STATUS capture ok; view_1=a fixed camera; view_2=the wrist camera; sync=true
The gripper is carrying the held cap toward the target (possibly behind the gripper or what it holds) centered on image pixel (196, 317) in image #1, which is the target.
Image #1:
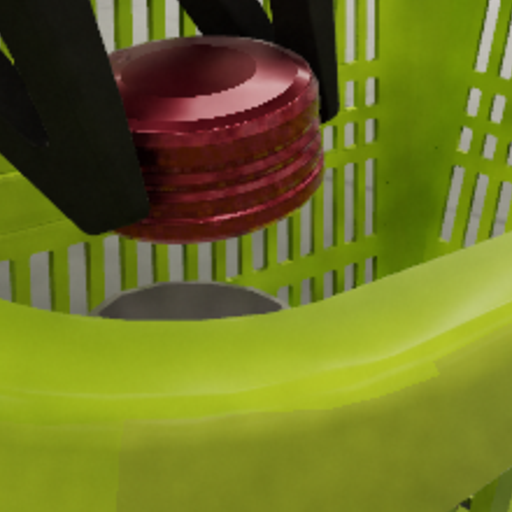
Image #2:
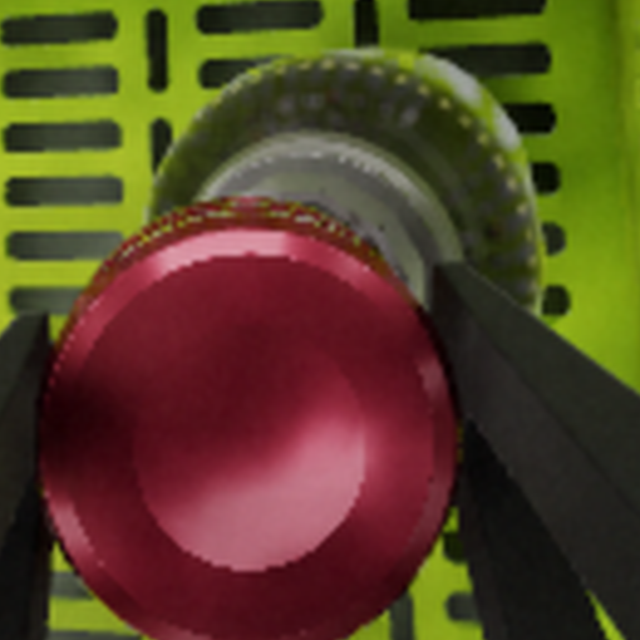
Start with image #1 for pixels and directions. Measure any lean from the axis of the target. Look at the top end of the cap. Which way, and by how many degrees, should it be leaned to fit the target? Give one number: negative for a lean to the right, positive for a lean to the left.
-10°

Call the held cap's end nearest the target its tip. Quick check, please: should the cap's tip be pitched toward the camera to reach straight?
Yes
